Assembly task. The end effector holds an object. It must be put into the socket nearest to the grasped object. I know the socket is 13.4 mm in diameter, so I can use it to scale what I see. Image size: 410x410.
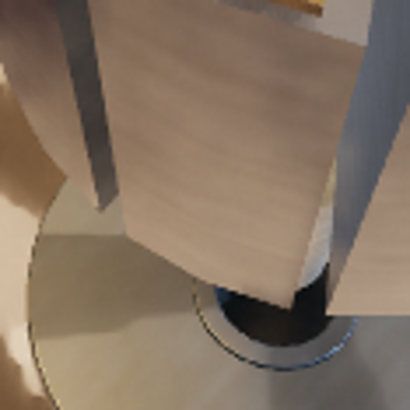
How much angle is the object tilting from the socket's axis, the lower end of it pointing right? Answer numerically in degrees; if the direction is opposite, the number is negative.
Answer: 0.5
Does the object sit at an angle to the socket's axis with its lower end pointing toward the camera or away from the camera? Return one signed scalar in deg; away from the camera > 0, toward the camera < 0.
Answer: 19.3
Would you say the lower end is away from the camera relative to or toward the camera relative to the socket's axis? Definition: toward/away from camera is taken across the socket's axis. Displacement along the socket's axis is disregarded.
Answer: away
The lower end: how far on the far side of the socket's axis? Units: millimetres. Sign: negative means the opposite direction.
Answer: 3
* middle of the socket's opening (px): x=277, y=288
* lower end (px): x=283, y=247
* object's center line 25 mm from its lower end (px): x=297, y=184
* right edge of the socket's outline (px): x=337, y=306
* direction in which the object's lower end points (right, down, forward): [-0.01, 0.48, 0.88]
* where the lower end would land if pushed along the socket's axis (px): x=279, y=263
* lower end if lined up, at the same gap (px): x=281, y=271
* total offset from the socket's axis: 3 mm
